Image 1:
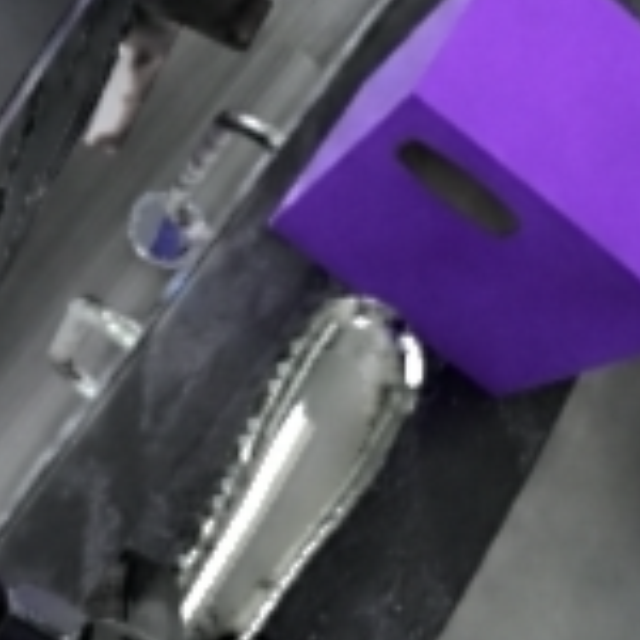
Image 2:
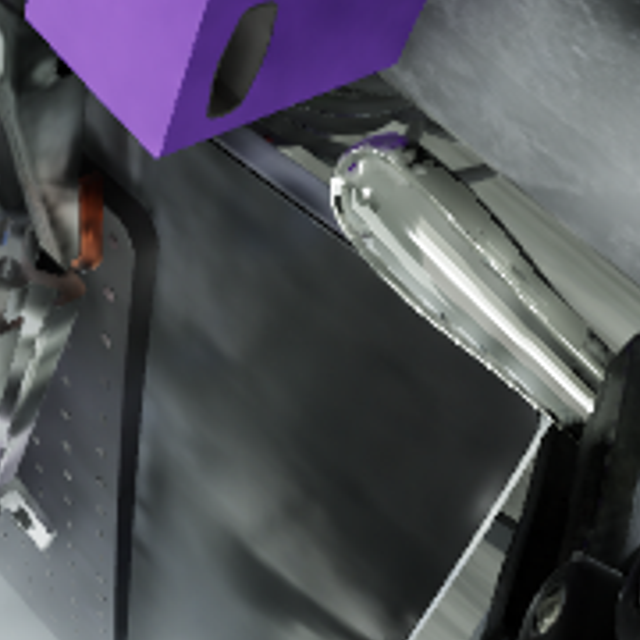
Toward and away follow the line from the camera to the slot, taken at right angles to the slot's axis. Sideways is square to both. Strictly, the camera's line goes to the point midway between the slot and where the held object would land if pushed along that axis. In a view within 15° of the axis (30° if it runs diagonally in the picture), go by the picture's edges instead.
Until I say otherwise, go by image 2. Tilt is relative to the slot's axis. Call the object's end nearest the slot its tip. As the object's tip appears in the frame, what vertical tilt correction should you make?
Tip tilted down

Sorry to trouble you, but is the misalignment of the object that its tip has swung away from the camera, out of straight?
Yes

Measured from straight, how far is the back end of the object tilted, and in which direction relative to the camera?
4°, toward the camera

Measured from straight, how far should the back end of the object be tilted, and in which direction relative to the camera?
4°, away from the camera
